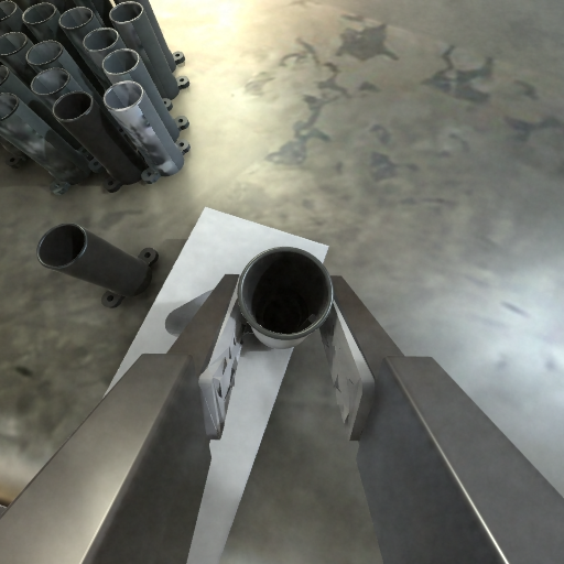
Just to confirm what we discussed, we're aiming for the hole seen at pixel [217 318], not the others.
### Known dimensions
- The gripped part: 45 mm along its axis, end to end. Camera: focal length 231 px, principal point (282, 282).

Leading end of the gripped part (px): (281, 318)
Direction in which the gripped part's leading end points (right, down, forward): [-0.03, 0.29, 0.96]
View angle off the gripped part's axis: 8°
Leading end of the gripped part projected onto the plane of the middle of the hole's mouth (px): (281, 320)
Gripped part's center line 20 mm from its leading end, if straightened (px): (278, 310)
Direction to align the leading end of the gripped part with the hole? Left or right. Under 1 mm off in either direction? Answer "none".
Left
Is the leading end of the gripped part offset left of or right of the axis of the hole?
Right
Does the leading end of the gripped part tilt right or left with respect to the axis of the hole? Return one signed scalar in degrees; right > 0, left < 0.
-4
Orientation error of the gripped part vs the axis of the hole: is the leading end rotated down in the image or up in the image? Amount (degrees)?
0°
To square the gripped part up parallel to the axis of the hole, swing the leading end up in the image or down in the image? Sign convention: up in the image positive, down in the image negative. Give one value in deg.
0
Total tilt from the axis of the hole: 4°
